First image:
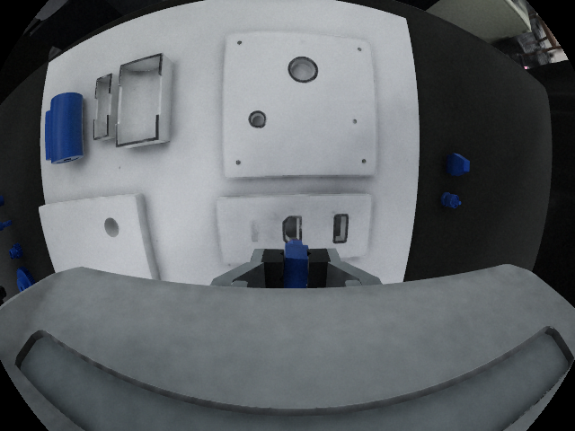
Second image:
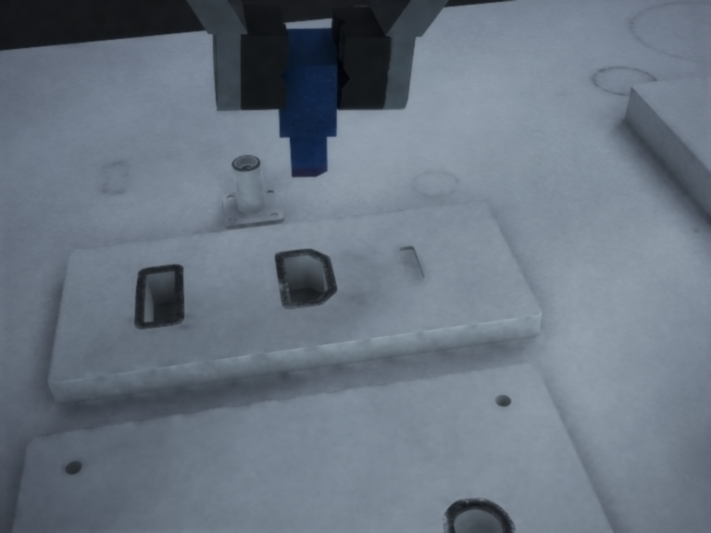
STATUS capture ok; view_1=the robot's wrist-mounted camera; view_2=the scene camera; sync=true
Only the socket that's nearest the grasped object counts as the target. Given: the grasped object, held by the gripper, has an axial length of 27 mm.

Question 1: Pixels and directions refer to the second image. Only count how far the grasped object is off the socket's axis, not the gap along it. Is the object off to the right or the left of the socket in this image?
The right

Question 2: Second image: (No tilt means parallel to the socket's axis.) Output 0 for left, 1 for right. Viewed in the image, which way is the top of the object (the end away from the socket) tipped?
1

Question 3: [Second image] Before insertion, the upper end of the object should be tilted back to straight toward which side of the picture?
Left

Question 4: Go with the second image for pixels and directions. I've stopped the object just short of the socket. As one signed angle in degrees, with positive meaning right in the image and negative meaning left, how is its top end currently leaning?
2°

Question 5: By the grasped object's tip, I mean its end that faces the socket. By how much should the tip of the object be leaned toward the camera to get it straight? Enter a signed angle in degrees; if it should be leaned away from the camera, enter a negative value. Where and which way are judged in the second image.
-2°

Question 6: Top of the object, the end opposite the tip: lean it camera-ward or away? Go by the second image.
Camera-ward

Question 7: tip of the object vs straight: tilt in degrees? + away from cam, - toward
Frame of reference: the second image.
-2°

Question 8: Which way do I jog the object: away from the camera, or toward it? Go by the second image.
toward
